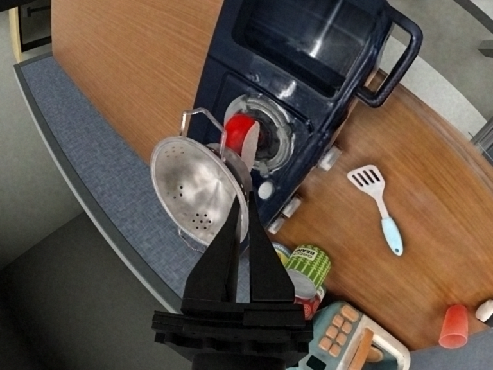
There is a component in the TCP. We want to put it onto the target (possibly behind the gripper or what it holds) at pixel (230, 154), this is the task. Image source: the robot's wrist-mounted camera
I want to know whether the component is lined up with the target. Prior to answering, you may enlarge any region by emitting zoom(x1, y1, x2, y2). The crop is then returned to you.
zoom(160, 90, 280, 210)
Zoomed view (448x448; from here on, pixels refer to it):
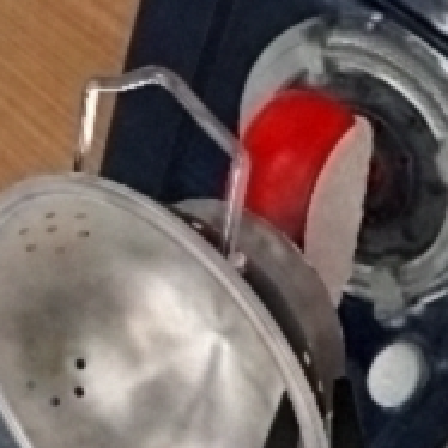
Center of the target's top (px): [264, 239]
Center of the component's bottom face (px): [233, 321]
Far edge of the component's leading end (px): [166, 364]
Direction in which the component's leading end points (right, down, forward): [0.53, -0.47, 0.71]
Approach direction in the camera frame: [0.58, -0.48, 0.66]
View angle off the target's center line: 48°
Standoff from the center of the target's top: 23 mm
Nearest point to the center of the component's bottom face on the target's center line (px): [202, 278]
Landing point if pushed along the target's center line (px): [293, 279]
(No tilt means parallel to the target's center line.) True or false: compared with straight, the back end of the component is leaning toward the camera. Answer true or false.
true
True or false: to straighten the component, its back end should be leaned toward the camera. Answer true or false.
false
